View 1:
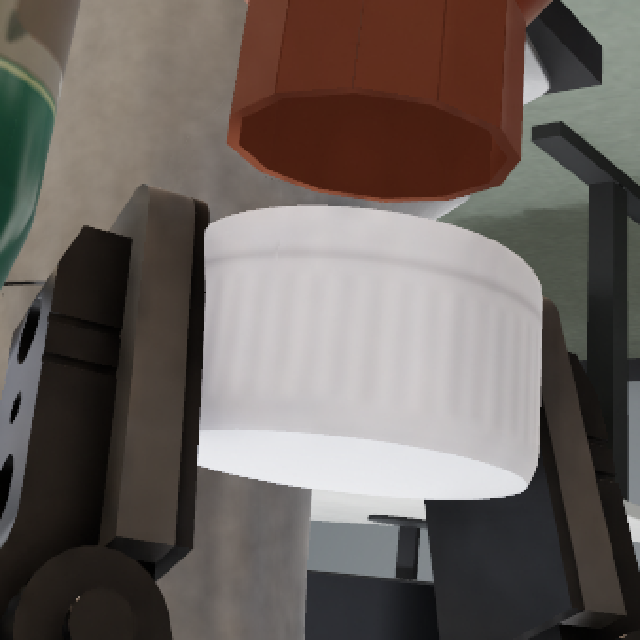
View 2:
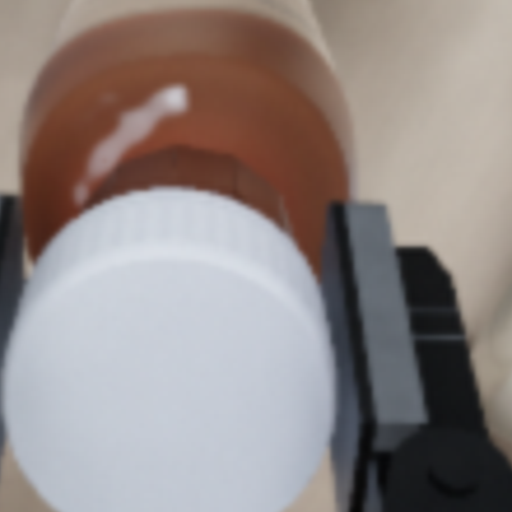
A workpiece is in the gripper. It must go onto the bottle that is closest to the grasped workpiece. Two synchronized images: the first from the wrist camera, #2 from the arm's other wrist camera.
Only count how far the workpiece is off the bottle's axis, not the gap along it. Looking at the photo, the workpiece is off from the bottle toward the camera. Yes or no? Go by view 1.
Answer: No
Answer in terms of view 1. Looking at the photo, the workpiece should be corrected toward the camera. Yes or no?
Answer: Yes
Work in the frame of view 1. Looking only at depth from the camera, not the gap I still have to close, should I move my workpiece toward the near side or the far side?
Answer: Toward the near side.
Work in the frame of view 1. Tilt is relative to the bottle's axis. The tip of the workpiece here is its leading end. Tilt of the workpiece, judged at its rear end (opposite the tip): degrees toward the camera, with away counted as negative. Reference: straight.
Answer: 2°
